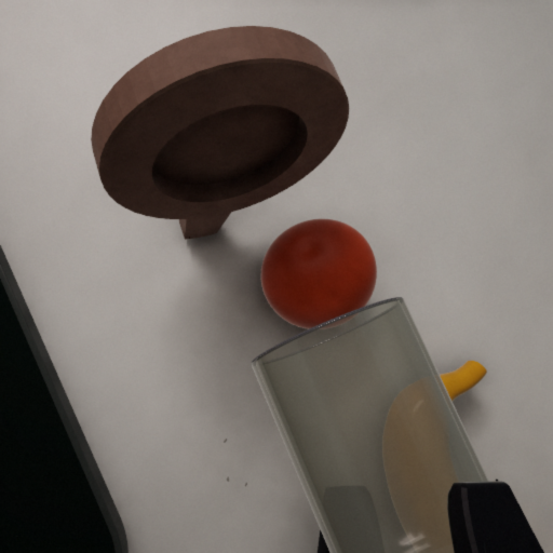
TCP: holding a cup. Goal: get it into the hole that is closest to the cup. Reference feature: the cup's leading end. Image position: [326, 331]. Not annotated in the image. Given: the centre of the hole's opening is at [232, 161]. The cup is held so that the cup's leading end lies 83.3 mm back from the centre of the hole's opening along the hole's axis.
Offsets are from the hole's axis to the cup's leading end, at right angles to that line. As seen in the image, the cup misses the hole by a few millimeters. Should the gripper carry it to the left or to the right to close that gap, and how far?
To the left, 12 mm

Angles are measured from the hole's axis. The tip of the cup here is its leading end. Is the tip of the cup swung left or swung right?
It's swung left.

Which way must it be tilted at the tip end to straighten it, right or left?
right

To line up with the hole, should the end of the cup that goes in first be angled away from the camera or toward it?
toward

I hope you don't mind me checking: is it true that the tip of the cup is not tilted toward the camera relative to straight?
Yes

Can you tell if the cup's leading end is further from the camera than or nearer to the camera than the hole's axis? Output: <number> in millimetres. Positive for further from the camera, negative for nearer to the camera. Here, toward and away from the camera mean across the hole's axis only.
9

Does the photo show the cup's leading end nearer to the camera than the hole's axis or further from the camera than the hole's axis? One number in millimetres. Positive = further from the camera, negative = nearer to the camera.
9

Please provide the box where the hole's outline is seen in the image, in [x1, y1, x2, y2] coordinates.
[151, 104, 307, 202]

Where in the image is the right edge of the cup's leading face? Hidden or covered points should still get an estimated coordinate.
[401, 300]

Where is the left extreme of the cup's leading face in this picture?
[252, 363]

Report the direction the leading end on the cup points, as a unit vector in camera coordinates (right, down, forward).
[-0.37, -0.88, 0.29]

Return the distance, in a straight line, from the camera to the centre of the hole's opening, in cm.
17.3 cm

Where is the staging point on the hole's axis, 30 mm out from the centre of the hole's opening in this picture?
[254, 222]

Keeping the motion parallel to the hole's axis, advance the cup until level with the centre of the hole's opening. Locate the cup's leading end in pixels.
[261, 161]

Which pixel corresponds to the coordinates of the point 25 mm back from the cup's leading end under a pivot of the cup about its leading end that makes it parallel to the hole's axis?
[348, 390]
